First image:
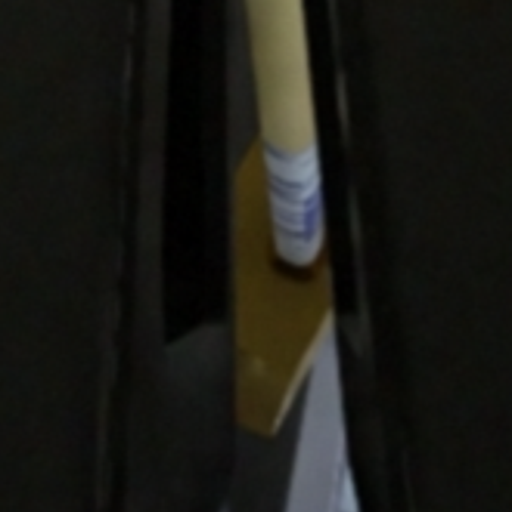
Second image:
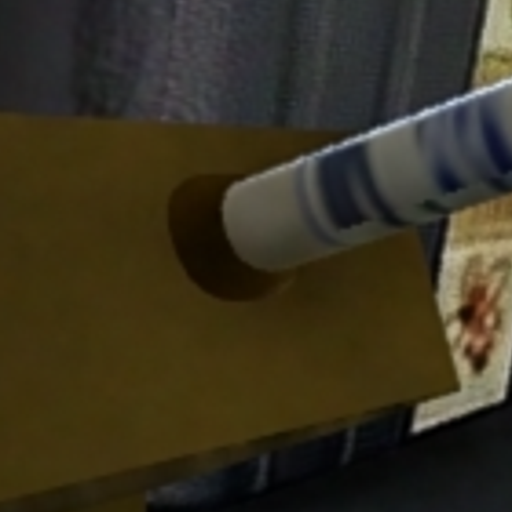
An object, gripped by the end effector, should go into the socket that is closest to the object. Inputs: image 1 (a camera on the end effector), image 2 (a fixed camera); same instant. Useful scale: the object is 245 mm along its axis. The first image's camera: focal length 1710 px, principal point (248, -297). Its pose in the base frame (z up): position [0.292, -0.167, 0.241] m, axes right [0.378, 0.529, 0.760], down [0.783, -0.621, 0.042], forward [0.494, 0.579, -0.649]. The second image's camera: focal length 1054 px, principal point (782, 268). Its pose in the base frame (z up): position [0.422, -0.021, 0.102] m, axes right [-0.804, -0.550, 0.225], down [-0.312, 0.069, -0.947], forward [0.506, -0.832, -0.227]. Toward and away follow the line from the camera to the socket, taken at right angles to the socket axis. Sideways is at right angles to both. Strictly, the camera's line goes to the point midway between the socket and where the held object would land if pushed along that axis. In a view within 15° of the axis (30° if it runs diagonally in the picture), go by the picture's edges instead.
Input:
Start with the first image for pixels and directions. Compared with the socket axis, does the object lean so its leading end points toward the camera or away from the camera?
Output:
away

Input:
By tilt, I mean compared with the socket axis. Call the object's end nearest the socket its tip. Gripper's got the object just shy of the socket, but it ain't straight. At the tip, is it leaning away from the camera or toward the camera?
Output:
Away

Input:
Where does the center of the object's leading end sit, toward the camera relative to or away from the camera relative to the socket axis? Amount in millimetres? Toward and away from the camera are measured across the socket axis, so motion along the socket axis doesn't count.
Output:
away, 0.2 mm

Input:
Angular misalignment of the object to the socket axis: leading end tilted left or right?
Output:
right

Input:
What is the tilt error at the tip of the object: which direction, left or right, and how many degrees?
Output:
Right, 4°
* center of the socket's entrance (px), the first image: (297, 249)
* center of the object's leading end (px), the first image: (298, 242)
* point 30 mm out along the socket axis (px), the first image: (314, 190)
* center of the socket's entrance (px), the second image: (236, 236)
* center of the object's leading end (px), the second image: (257, 228)
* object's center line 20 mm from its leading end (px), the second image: (488, 146)
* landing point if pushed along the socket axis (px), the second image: (234, 239)
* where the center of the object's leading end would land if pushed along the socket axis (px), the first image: (297, 247)
